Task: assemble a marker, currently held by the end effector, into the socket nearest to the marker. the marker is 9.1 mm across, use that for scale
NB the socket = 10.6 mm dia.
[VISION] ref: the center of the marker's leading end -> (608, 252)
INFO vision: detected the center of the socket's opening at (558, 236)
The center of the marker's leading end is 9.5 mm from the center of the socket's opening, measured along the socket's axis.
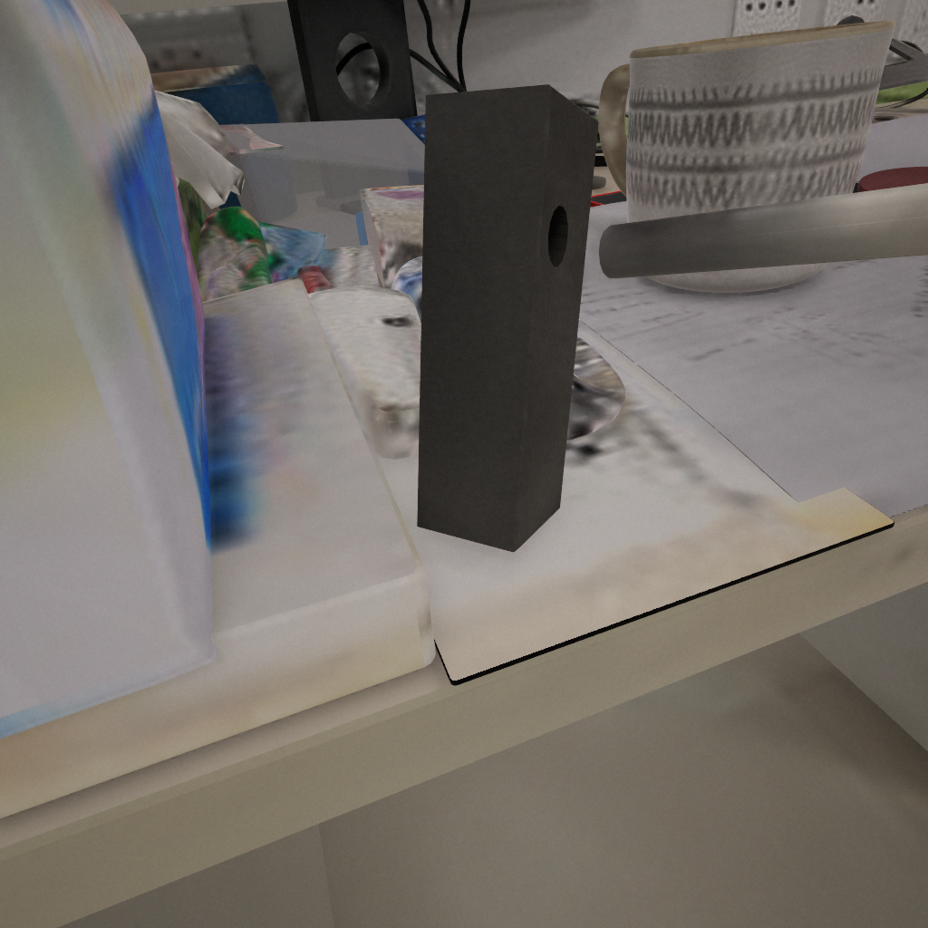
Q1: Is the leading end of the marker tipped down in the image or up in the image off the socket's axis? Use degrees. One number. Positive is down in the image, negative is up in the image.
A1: 7
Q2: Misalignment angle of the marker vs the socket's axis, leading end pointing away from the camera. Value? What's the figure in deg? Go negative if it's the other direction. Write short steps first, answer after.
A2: If it were straight, the marker would be seen about 75° from end-on
It's seen about 65° from end-on
Its rear end leans 75 - 65 = 10° toward the camera, so its leading end points away from the camera
Final answer: 10
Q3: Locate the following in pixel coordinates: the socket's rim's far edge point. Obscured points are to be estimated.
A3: (567, 237)
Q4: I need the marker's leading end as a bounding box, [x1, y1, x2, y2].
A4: [596, 225, 618, 279]
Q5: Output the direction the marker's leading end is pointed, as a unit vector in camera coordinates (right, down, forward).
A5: [-0.79, -0.11, 0.61]
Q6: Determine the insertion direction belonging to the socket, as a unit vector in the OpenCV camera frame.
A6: [-0.88, -0.18, 0.43]
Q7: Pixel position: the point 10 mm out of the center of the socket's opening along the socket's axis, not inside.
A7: (612, 238)
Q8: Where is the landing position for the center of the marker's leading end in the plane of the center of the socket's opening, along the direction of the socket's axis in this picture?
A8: (557, 251)
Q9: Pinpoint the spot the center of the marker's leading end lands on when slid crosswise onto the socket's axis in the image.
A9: (609, 238)
